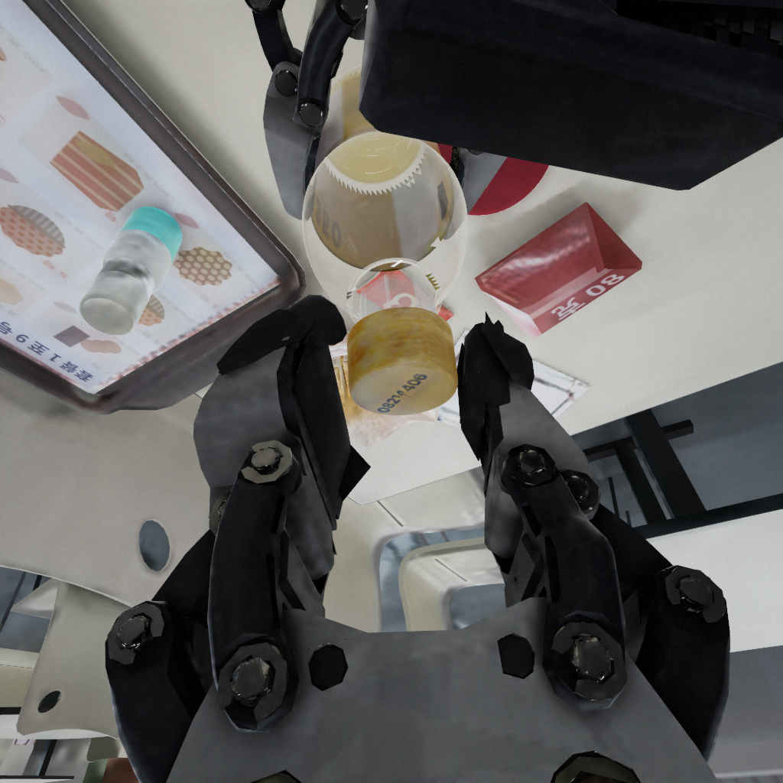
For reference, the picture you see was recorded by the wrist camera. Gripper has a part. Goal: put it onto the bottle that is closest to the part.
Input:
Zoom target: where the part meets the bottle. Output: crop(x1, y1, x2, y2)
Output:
crop(300, 240, 470, 410)
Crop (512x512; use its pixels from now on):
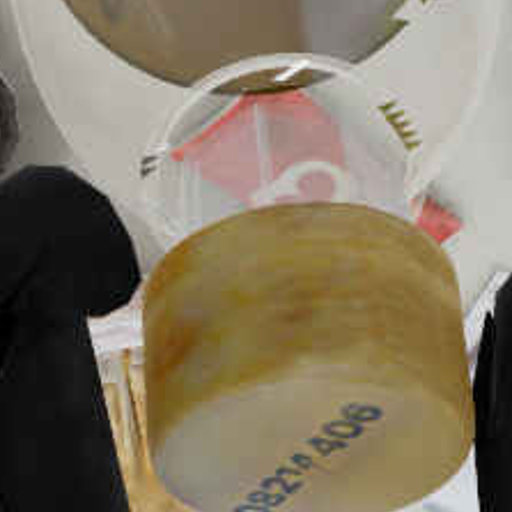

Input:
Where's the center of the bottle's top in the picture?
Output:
(298, 283)

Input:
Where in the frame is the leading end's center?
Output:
(299, 300)

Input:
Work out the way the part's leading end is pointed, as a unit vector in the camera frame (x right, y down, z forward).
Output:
[-0.06, -0.87, 0.48]

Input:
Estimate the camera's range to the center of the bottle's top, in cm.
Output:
13.5 cm

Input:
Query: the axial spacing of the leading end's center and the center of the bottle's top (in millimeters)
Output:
5.9 mm

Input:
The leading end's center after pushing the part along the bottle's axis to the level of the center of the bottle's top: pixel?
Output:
(294, 258)

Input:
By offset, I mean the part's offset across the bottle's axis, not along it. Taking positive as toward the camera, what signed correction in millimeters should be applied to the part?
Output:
-3.1 mm

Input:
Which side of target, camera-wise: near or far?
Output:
Near.

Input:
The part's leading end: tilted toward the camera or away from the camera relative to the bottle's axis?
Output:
Toward

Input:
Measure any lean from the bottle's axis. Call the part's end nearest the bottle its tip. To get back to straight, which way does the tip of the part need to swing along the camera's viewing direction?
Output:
Away from the camera

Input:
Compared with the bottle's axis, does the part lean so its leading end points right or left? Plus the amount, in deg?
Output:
Right, 1.3 deg
